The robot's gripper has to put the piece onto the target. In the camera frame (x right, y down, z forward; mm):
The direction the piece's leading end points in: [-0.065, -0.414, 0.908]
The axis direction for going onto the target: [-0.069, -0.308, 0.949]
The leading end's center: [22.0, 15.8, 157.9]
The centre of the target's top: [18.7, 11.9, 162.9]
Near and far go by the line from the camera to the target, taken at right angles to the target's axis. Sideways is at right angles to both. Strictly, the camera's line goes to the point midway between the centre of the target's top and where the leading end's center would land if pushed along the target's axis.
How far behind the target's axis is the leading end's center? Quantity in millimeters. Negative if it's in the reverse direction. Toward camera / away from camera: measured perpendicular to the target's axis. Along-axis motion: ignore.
3

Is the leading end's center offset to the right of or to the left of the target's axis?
Right

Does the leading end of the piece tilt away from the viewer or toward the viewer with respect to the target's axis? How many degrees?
Toward, 6 deg

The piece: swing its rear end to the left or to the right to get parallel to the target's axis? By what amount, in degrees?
Right, 3 deg
